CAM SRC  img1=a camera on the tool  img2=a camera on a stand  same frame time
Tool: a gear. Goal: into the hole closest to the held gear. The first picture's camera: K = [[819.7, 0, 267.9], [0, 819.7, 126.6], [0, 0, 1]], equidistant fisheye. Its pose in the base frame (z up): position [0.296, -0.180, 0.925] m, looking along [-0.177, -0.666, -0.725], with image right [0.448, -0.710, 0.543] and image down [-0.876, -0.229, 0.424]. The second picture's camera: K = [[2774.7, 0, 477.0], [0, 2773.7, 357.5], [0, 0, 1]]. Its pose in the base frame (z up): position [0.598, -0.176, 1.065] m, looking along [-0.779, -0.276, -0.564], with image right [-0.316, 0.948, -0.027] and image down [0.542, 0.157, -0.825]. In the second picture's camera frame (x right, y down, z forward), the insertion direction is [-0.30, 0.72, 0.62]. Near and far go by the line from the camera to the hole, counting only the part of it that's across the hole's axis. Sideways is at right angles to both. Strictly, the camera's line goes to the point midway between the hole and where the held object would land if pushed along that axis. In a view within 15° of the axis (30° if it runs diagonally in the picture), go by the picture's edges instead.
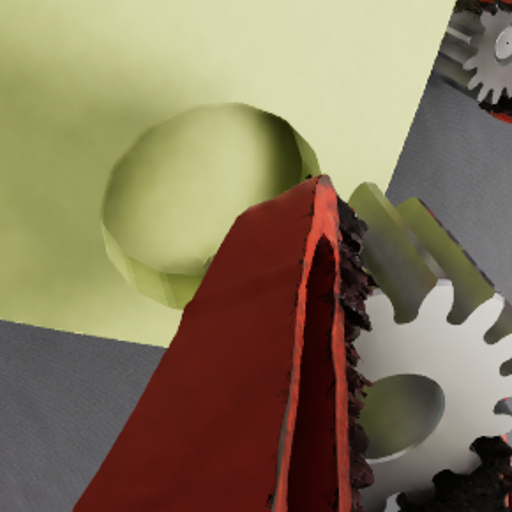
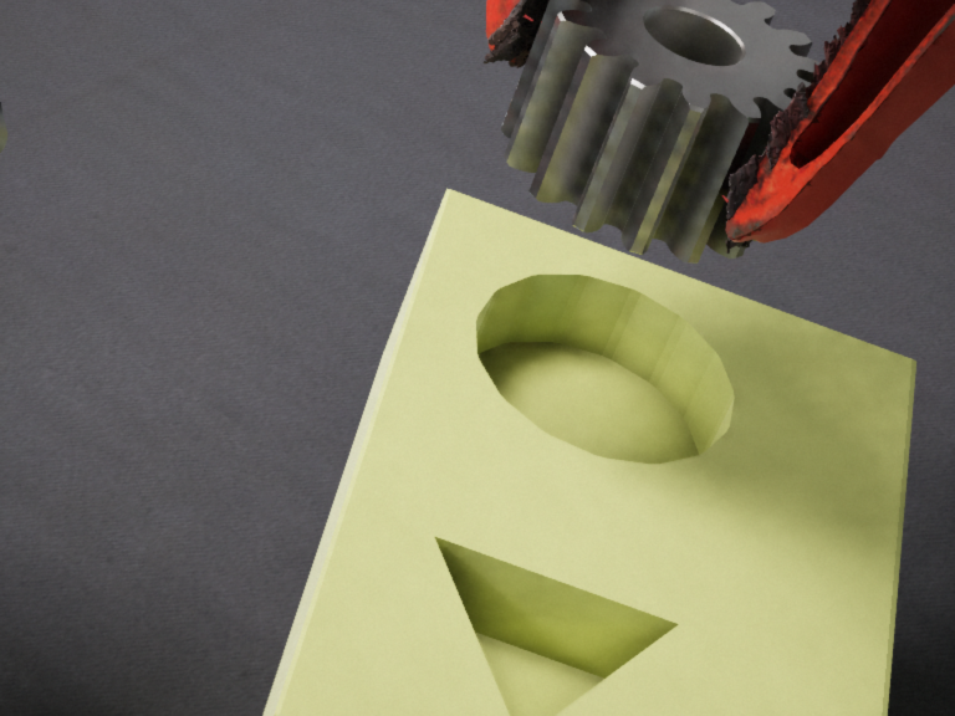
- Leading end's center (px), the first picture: (327, 306)
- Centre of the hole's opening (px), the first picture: (216, 212)
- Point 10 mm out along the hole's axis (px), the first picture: (228, 236)
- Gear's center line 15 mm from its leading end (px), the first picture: (361, 370)
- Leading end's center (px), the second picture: (635, 178)
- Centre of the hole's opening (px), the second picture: (605, 365)
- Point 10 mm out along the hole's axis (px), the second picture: (626, 319)
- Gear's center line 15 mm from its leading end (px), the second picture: (669, 94)
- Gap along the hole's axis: 38 mm
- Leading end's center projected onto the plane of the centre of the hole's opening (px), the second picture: (554, 361)
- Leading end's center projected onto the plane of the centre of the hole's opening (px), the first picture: (261, 204)
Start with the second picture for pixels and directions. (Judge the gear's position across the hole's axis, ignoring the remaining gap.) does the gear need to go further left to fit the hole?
no
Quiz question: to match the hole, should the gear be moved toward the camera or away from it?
Away from it
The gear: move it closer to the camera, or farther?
Farther
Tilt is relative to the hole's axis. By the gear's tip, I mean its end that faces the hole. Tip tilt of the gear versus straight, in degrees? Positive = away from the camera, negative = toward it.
-4.9°
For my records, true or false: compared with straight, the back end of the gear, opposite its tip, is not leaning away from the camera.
False
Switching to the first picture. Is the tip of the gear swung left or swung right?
It's swung right.
